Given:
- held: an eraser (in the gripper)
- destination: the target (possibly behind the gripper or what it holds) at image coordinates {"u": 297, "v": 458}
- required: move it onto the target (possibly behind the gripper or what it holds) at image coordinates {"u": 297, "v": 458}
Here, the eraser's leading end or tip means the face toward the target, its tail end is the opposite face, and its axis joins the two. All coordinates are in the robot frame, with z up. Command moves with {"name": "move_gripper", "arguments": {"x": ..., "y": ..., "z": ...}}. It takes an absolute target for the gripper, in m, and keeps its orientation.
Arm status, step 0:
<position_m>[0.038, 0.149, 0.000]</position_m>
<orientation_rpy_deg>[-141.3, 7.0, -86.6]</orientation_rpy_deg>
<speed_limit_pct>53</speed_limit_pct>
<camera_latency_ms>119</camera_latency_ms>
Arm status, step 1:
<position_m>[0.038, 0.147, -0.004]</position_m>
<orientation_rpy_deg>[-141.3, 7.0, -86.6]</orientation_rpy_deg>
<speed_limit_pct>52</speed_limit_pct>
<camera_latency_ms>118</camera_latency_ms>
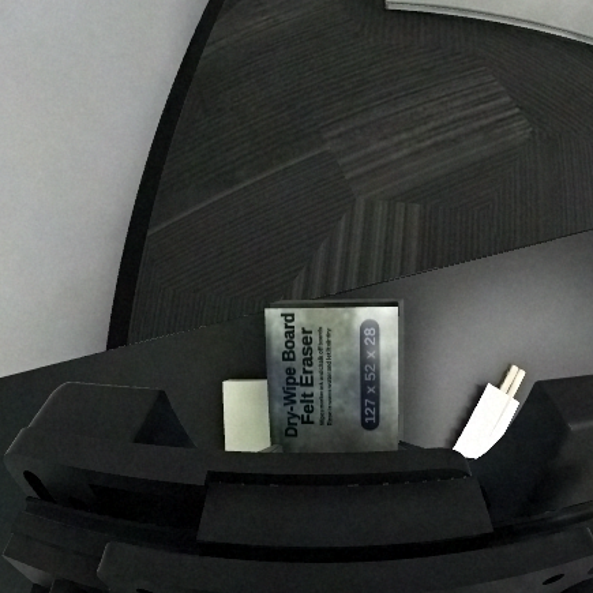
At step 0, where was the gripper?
[0.038, 0.149, 0.000]
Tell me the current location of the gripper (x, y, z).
[0.038, 0.147, -0.004]
